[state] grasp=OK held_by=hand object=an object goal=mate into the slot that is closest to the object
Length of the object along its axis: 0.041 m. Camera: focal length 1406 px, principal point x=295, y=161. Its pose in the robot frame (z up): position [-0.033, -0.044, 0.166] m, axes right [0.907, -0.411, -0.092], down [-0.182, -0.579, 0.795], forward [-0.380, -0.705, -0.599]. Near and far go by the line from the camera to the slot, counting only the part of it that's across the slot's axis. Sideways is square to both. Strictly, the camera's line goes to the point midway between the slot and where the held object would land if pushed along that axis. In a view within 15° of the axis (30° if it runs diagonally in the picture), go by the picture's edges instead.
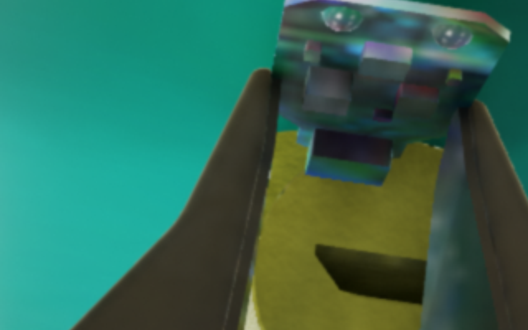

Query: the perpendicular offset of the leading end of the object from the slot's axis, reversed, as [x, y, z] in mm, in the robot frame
[7.4, -7.7, 7.4]

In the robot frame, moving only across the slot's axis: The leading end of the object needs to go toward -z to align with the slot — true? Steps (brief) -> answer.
Move to the right ≈ 12.6 mm, along [0.72, -0.60, 0.37]
Move further from the camera ≈ -3.3 mm, along [0.49, 0.05, -0.87]
z: 12.6 × 0.37 + -3.3 × -0.87 = 7.5 mm
So: No

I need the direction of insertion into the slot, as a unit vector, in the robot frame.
[-0.50, -0.80, -0.33]

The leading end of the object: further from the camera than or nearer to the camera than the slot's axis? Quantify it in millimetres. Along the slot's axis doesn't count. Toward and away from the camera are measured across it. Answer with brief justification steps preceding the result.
Leading end at x=345, y=163, slot at x=399, y=278
Gap along the axis ≈ 19.1 mm
Pushed straight in, it lands at x=326, y=207
Its miss has a component of 24.6 px further from the camera
Scale that way ≈ 7.56 px/mm
Offset = 24.6 / 7.56 = 3.3 mm
So: Further, 3.3 mm

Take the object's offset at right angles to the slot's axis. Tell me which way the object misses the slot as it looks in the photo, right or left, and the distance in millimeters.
Left, 12.6 millimeters

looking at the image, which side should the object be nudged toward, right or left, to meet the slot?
right

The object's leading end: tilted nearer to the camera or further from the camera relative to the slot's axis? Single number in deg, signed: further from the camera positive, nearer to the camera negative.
0

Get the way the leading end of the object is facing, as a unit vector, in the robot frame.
[-0.49, -0.81, -0.32]
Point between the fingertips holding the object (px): x=364, y=132
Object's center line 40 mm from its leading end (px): x=400, y=24
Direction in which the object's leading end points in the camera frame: [-0.09, 0.31, 0.95]
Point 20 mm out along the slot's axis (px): x=428, y=240
